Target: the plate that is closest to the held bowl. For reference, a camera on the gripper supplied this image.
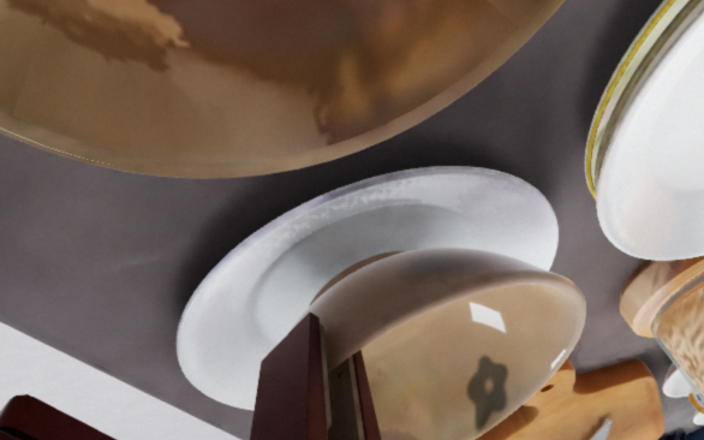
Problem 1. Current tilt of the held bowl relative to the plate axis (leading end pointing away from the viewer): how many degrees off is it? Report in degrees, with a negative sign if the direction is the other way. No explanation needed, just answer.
1
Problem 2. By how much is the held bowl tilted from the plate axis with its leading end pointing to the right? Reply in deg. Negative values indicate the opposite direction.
-6
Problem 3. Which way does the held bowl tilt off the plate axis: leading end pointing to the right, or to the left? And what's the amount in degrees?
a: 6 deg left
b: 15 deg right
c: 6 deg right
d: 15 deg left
a
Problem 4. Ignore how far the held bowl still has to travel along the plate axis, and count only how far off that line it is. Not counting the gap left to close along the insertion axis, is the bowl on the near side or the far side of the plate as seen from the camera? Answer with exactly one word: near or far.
near
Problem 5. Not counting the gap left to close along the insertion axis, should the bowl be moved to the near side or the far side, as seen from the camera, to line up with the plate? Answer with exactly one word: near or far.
far
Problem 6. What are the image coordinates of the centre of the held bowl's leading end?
[370, 301]
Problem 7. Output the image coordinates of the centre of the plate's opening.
[377, 315]
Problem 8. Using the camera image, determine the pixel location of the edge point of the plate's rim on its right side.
[553, 243]
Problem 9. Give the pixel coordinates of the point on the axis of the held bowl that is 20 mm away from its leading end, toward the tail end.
[392, 340]
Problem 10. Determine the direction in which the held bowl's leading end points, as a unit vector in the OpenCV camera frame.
[-0.38, -0.65, 0.66]
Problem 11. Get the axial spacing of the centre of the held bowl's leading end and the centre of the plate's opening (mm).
6 mm
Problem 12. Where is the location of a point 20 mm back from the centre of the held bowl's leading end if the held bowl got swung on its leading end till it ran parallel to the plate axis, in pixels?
[387, 342]
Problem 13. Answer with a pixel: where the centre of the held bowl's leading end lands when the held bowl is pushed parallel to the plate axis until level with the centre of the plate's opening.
[365, 289]
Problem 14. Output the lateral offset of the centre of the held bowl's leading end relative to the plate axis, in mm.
24 mm
